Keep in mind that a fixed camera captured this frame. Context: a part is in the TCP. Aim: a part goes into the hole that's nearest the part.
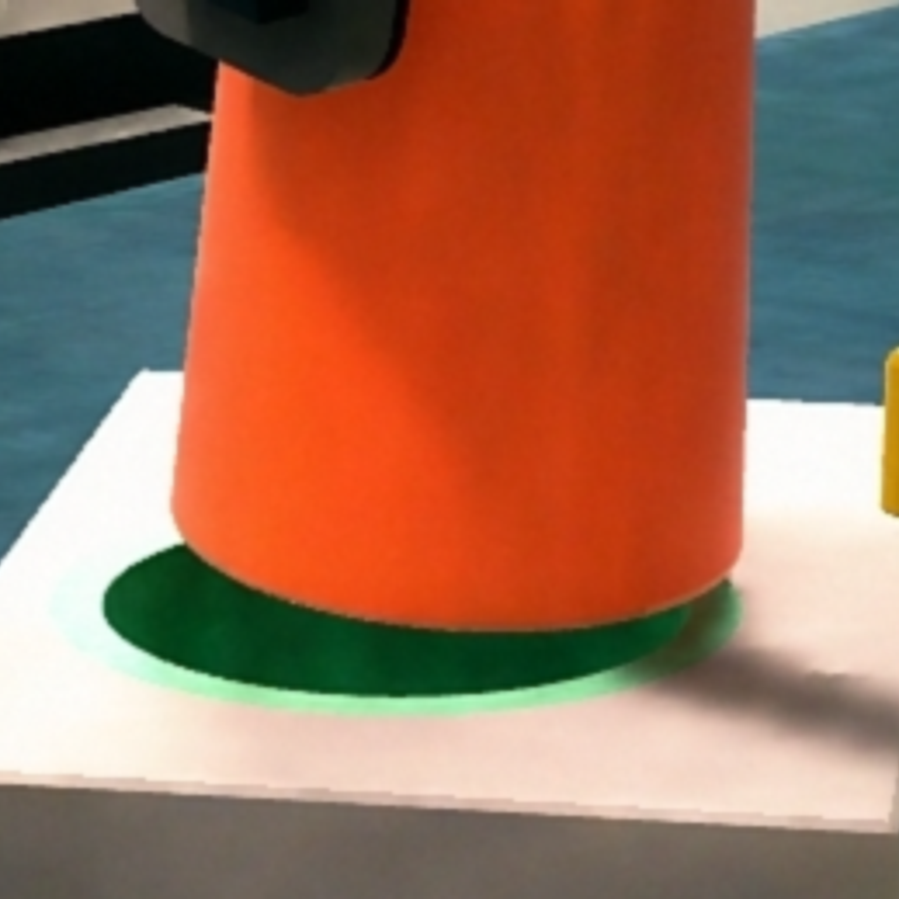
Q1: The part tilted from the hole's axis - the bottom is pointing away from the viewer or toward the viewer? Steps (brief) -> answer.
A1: If it were straight, the part would be seen about 73° from end-on
It's seen about 69° from end-on
Its top leans 73 - 69 = 4° toward the viewer, so its bottom points away from the viewer
=> Away

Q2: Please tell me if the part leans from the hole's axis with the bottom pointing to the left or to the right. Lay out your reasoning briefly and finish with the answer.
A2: Bottom at (456, 525)
30 mm back along its center line: (481, 164)
If it were straight, that would be at (460, 157)
The difference has a component of 21.3 px to the right
At about 12.86 px/mm, that's 21.3 / 12.86 = 1.7 mm
Its top leans asin(1.7 / 30) = 3° that way, so its bottom points to the left
=> Left

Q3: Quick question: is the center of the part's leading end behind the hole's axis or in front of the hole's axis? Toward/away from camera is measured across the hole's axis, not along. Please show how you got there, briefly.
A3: Bottom at (456, 525), hole at (396, 601)
Gap along the axis ≈ 4.6 mm
Pushed straight in, it lands at (456, 579)
Its miss has a component of 22.7 px away from the viewer
Scale that way ≈ 3.87 px/mm
Offset = 22.7 / 3.87 = 5.9 mm
=> Behind

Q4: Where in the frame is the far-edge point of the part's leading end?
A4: (457, 426)

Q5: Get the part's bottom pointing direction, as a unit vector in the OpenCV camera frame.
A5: [-0.07, 0.93, 0.37]

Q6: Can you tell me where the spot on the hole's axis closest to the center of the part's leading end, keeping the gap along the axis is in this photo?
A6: (396, 546)
